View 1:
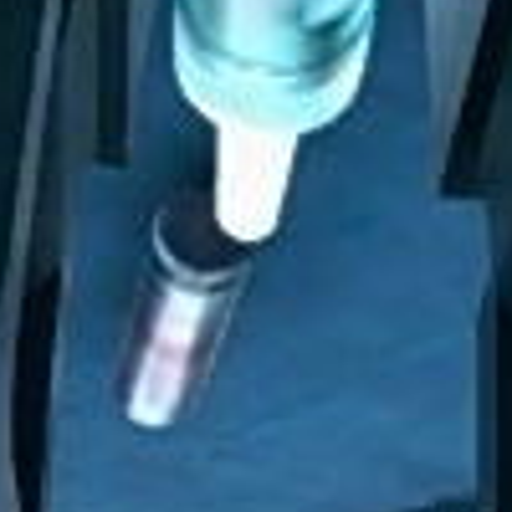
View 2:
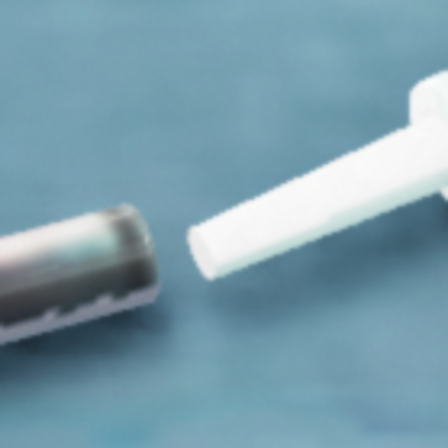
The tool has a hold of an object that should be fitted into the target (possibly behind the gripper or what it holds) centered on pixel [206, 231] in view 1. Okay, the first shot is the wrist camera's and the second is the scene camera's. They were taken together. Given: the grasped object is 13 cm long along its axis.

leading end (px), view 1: (246, 213)
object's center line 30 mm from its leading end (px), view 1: (266, 62)
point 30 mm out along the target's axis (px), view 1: (257, 72)
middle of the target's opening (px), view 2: (143, 252)
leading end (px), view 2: (201, 254)
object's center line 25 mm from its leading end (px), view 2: (399, 168)
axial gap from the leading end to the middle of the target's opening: 5.5 mm
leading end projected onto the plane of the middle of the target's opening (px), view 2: (154, 266)
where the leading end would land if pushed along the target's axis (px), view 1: (238, 238)
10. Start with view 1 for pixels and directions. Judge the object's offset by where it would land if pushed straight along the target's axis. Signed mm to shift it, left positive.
3.4 mm
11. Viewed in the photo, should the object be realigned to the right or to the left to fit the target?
Left
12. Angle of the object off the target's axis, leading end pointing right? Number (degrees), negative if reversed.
+5
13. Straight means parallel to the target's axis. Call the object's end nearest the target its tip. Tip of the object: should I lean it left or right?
Left.
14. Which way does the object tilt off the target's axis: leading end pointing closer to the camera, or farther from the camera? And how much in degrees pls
farther, 6 degrees
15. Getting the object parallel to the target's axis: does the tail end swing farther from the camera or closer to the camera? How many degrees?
farther, 6 degrees
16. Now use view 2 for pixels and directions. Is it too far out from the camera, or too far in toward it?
Too far in toward the camera, 2.8 mm.
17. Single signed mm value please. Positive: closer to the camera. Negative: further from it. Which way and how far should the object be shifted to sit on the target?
-2.8
